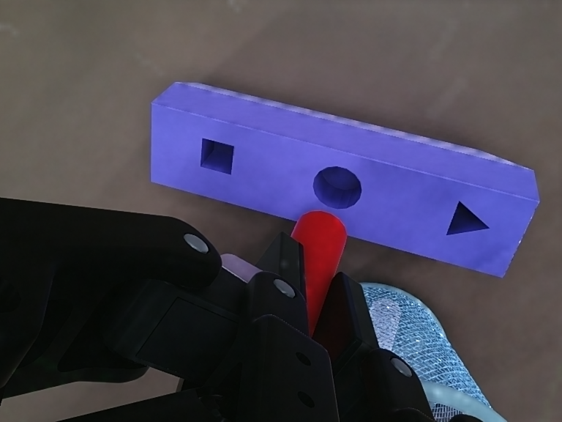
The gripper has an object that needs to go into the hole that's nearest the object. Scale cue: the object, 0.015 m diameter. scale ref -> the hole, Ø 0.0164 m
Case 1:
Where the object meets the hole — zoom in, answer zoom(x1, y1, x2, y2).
zoom(250, 80, 470, 300)
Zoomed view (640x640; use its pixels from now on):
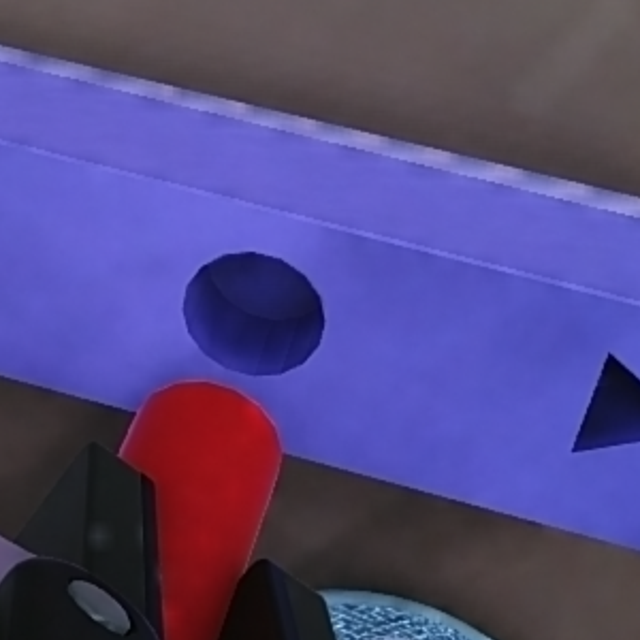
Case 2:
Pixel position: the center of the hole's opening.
(253, 315)
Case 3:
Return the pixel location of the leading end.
(211, 432)
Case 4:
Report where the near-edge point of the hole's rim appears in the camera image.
(274, 255)
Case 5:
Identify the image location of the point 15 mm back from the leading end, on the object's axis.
(170, 537)
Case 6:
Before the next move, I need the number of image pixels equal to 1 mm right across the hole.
8.7
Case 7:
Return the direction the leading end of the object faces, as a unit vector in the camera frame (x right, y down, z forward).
[0.31, -0.63, 0.71]
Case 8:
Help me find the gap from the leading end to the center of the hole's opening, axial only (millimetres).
30.0 mm
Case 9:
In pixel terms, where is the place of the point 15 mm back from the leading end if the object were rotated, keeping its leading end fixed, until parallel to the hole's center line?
(178, 521)
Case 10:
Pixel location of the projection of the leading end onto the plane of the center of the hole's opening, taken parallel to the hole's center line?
(264, 287)
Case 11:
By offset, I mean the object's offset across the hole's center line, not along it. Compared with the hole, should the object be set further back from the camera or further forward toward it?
Further back
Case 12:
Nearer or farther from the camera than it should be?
nearer
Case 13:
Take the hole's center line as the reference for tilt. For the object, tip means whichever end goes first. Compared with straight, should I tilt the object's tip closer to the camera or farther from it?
Farther from the camera.
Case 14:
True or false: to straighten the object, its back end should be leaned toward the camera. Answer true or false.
true
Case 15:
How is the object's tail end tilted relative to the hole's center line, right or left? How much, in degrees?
left, 1 deg
